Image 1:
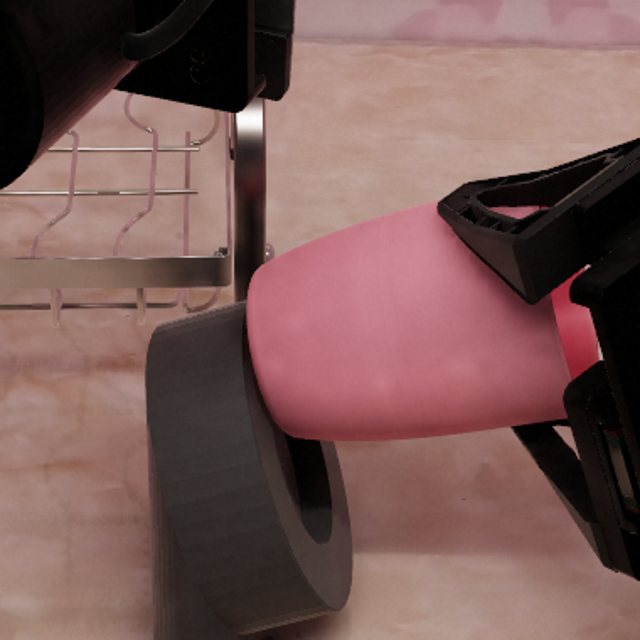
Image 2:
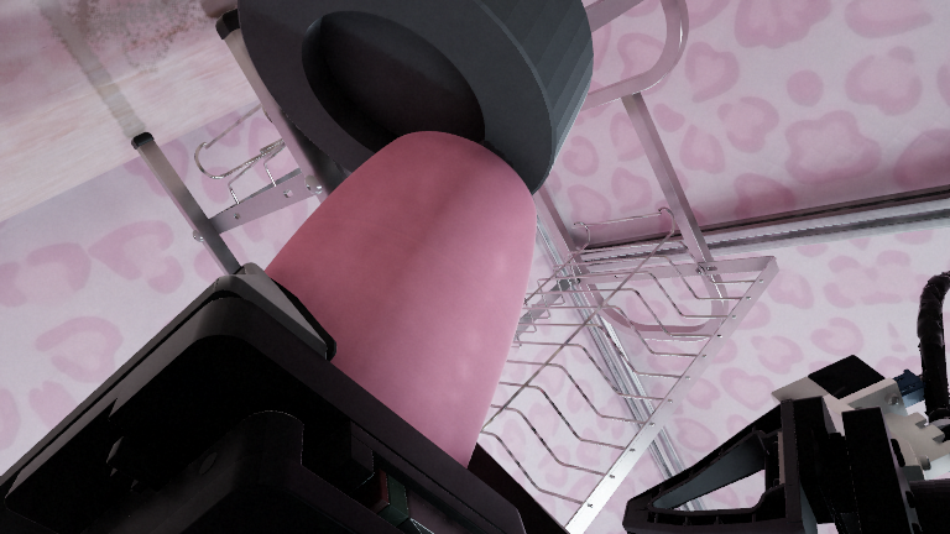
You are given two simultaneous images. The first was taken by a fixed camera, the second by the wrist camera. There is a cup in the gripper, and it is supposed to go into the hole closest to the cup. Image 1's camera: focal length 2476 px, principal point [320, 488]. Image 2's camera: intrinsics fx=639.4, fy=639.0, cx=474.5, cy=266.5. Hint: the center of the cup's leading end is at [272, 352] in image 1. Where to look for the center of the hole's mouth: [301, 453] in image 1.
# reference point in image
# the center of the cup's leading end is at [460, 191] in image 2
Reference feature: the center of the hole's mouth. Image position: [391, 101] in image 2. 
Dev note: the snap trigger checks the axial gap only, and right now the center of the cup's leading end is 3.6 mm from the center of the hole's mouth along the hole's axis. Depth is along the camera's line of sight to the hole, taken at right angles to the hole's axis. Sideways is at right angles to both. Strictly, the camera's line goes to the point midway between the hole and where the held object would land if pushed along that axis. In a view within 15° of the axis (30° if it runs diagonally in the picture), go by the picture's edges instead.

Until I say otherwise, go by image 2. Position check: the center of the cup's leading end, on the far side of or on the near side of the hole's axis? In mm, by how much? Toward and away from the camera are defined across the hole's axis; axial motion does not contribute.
18 mm to the far side
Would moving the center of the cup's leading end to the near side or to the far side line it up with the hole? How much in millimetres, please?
18 mm to the near side
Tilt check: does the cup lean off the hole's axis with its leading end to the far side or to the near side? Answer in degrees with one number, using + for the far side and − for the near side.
5
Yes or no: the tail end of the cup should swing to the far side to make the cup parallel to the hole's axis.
yes
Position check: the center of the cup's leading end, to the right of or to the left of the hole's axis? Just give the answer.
right
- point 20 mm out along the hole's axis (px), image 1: [356, 438]
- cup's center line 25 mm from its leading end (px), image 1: [343, 338]
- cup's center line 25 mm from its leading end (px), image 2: [430, 245]
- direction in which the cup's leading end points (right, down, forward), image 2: [0.38, -0.76, 0.53]
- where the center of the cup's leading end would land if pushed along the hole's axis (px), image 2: [464, 184]
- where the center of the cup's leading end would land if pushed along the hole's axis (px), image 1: [262, 355]
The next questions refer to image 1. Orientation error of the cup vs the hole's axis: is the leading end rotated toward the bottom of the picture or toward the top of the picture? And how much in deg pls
4° up
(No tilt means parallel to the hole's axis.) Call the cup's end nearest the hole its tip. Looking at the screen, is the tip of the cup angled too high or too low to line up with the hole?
Too high
